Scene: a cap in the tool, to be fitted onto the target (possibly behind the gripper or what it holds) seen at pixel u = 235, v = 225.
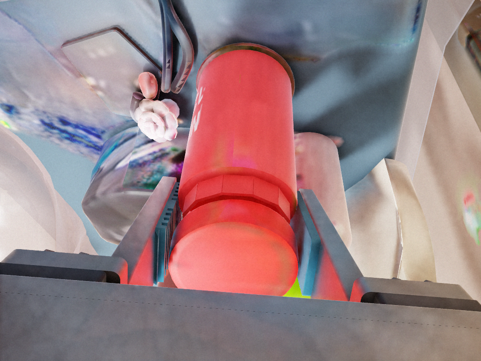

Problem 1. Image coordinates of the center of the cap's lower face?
[234, 247]

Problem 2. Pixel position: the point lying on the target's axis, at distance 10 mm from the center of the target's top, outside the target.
[234, 248]

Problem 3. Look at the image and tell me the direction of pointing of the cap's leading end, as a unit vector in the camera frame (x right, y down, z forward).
[0.02, -0.58, 0.82]

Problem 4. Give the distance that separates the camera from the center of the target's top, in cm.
15.2 cm

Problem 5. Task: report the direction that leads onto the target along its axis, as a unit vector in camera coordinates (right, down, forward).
[0.05, -0.77, 0.64]

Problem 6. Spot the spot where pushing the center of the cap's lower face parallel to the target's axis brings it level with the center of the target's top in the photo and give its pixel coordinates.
[235, 232]

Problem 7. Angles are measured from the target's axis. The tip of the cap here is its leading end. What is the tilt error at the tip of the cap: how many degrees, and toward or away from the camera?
15.1° away from the camera

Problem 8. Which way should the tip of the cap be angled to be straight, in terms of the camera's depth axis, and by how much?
Toward the camera, 15.1°

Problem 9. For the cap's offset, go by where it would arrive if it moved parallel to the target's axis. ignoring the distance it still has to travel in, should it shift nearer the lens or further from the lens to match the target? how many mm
nearer the lens, 5.0 mm

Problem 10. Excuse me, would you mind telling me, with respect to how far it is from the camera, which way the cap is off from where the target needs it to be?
Too far from the camera

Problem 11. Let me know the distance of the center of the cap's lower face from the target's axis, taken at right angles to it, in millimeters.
5.0 mm
